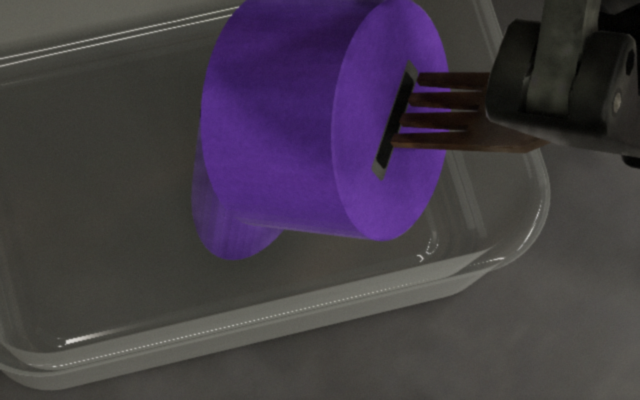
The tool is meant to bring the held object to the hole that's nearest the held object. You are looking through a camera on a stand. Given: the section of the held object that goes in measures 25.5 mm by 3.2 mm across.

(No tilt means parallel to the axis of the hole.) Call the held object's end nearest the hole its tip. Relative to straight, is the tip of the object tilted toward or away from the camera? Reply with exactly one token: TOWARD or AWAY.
AWAY

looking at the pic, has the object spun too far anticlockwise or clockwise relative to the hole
clockwise

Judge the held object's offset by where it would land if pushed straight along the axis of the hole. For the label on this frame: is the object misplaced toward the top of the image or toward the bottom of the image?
Top

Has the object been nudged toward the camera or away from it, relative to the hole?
Toward it

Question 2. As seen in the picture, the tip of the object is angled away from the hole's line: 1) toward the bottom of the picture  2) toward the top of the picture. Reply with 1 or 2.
1

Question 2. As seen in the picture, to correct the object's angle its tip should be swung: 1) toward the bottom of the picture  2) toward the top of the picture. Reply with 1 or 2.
2

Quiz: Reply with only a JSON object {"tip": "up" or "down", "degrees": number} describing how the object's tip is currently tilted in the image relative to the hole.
{"tip": "down", "degrees": 3}
